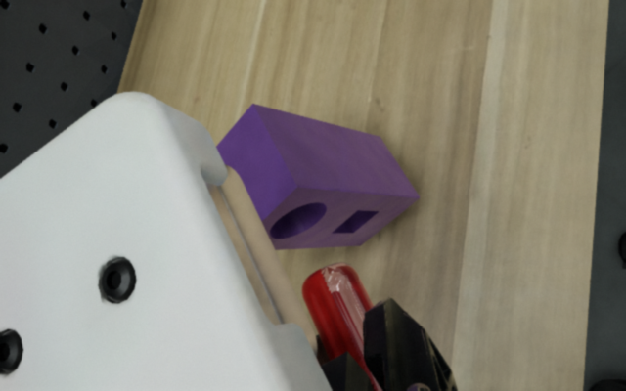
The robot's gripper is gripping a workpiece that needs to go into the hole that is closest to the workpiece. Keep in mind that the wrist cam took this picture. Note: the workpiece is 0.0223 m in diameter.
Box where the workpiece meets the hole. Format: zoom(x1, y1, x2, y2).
zoom(150, 141, 400, 391)
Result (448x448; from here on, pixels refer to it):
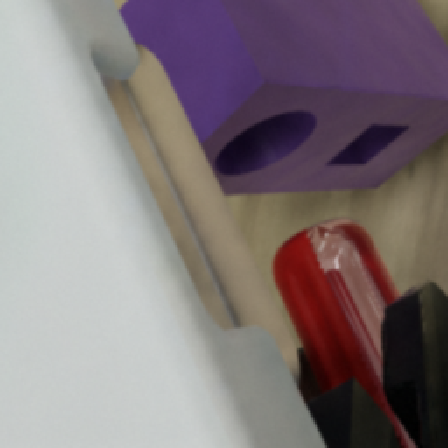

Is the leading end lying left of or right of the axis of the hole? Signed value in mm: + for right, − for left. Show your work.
Leading end at [312, 234], hole at [266, 144]
Gap along the axis ≈ 22.8 mm
Pushed straight in, it lands at [265, 144]
Its miss has a component of 0.9 px left
Scale that way ≈ 4.6 px/mm
Offset = 0.9 / 4.6 = 0.2 mm
=> -0.2

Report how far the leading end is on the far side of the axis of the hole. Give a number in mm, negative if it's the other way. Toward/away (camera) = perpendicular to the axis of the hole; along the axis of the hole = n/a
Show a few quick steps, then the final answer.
Leading end at [312, 234], hole at [266, 144]
Gap along the axis ≈ 22.8 mm
Pushed straight in, it lands at [265, 144]
Its miss has a component of 0.1 px farther from the camera
Scale that way ≈ 1.75 px/mm
Offset = 0.1 / 1.75 = 0.1 mm
=> 0.1

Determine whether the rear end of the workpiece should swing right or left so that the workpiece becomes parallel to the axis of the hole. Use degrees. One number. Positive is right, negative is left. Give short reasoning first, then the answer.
Leading end at [312, 234]
30 mm back along its center line: [375, 371]
If it were straight, that would be at [382, 368]
The difference has a component of 7.3 px left
At about 5.17 px/mm, that's 7.3 / 5.17 = 1.4 mm
Its rear end leans asin(1.4 / 30) = 3° that way, so its leading end points right
=> 3
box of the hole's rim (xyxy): [215, 110, 316, 175]
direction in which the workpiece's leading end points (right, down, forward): [-0.39, -0.81, 0.43]
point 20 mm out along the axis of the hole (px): [307, 222]
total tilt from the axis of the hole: 3°
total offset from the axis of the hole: 0.2 mm
